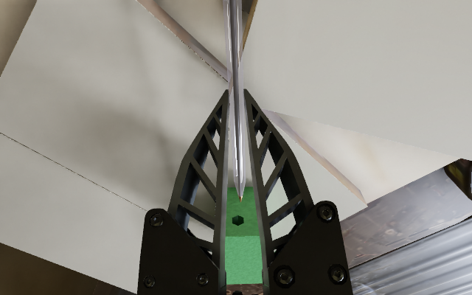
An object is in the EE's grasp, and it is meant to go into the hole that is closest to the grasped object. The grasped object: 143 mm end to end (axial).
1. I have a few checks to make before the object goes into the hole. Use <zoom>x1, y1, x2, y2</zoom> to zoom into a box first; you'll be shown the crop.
<zoom>210, 180, 310, 280</zoom>
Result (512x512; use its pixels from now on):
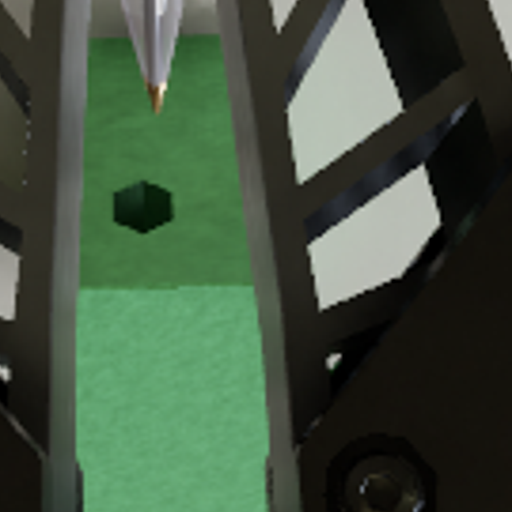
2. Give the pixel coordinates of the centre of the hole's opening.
x=142, y=206
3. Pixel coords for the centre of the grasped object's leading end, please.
x=157, y=111
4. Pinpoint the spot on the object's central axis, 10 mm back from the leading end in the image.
x=154, y=54
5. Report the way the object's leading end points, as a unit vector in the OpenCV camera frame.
[0.04, 0.78, 0.62]
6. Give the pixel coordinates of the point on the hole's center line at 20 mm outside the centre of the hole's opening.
x=137, y=99
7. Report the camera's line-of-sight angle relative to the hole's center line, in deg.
38
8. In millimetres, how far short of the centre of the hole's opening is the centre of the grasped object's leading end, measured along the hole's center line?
16 mm
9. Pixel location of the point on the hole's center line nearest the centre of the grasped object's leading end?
x=138, y=123
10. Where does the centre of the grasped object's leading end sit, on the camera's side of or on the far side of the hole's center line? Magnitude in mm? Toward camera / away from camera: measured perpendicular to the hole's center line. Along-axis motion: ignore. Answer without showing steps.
2 mm to the far side
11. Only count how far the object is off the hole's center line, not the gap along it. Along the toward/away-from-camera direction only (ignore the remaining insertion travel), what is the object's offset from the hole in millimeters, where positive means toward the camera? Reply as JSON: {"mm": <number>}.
{"mm": -2}
